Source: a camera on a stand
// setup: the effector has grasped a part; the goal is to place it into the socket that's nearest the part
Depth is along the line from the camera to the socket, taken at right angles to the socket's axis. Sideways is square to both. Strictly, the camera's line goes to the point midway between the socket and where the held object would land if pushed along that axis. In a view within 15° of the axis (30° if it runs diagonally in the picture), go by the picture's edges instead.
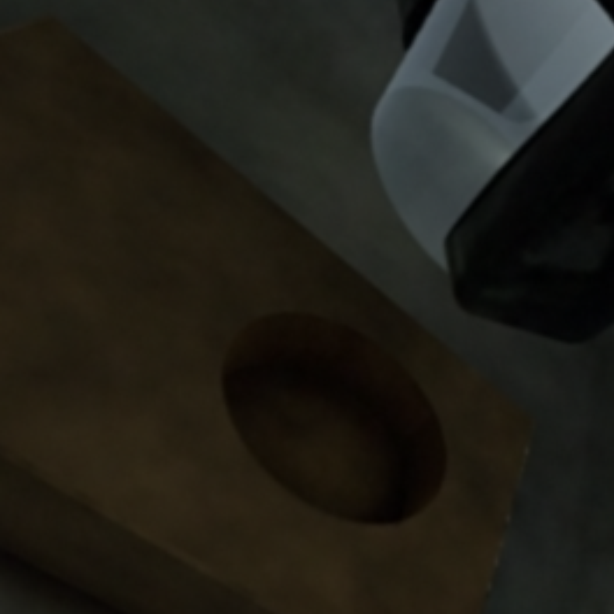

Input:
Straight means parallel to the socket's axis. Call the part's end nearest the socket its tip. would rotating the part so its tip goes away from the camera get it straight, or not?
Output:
no
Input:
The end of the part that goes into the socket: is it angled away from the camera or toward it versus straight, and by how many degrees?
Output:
Away from the camera, 7°
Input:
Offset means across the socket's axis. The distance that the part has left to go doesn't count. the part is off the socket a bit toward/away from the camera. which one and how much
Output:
away, 21.4 mm
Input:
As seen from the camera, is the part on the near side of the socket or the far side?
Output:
far
